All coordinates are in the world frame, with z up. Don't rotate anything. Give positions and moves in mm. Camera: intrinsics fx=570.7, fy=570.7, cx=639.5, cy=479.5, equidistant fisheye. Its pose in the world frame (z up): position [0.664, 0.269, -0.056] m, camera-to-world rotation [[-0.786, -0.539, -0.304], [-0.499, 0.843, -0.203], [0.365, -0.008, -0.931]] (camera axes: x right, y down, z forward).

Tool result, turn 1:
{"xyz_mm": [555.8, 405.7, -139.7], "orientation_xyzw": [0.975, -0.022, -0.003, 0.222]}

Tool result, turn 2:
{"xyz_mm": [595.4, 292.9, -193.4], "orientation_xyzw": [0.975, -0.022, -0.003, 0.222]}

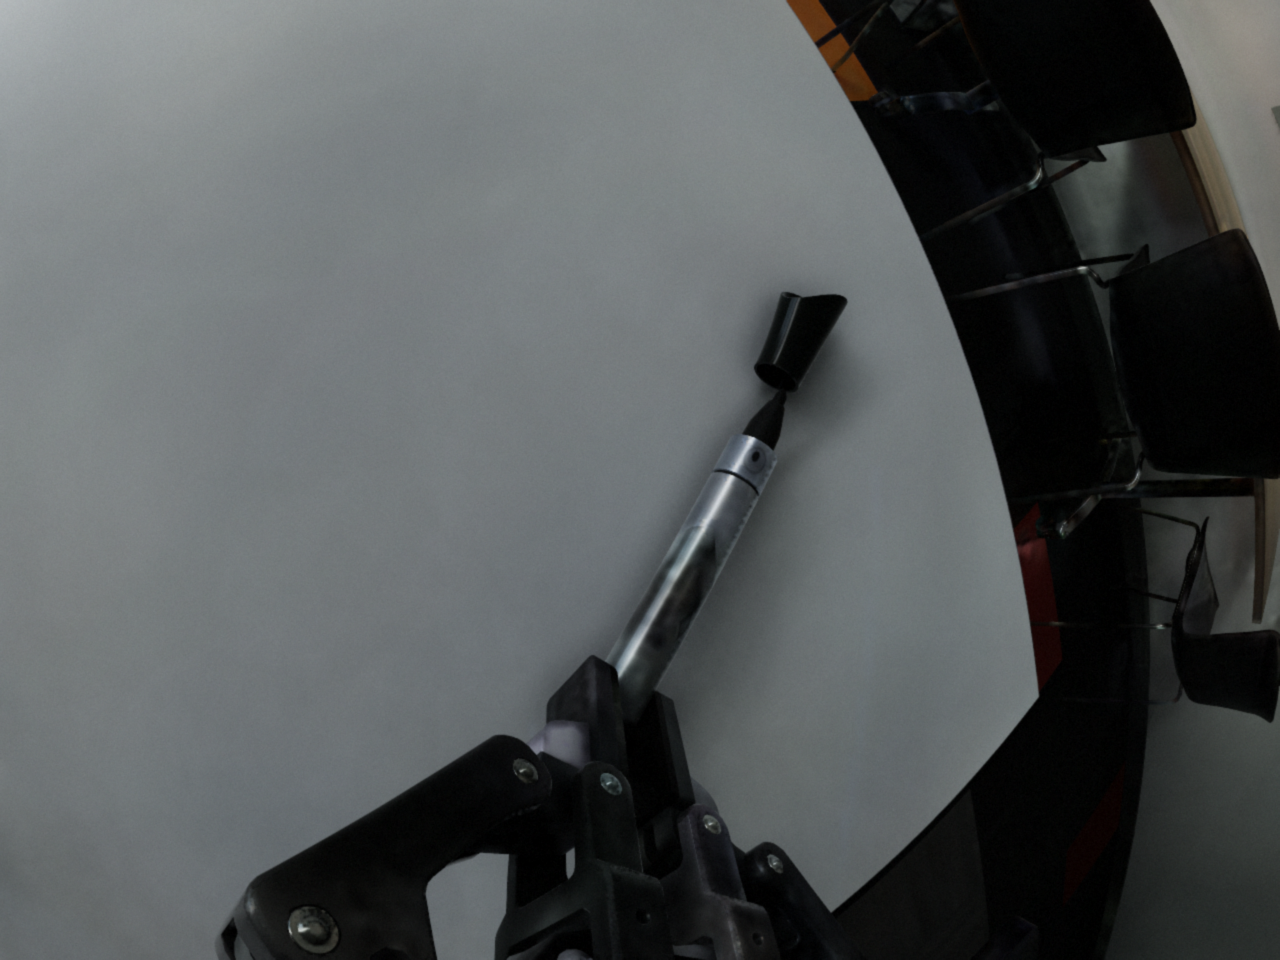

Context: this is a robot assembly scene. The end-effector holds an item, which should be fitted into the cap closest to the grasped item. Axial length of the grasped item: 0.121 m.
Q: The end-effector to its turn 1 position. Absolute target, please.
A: [555.8, 405.7, -139.7]

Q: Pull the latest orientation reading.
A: [0.975, -0.022, -0.003, 0.222]
